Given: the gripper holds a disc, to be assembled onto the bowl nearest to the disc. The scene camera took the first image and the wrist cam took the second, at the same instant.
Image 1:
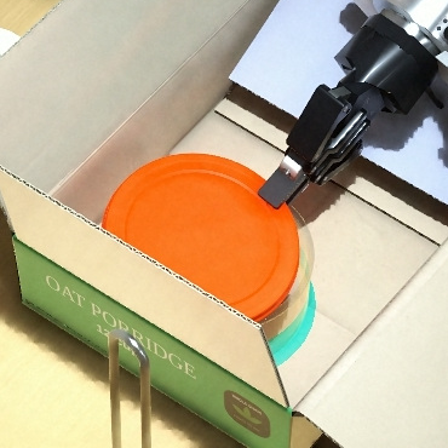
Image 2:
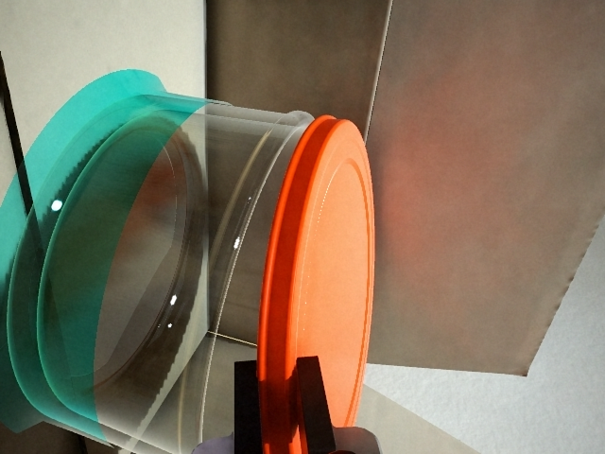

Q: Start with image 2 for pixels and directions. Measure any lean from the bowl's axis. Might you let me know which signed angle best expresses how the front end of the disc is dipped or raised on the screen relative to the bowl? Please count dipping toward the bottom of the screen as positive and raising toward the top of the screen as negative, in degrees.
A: +9.1°

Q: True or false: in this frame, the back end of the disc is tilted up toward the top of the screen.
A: True

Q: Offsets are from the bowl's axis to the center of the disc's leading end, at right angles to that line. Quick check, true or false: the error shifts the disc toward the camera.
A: False

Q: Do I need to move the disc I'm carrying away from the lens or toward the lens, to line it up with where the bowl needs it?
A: I need to move it toward the lens.

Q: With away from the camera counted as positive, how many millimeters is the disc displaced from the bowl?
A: 17.3 mm

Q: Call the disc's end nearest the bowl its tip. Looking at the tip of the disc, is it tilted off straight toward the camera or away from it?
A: Away

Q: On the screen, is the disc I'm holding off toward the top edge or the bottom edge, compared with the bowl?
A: top
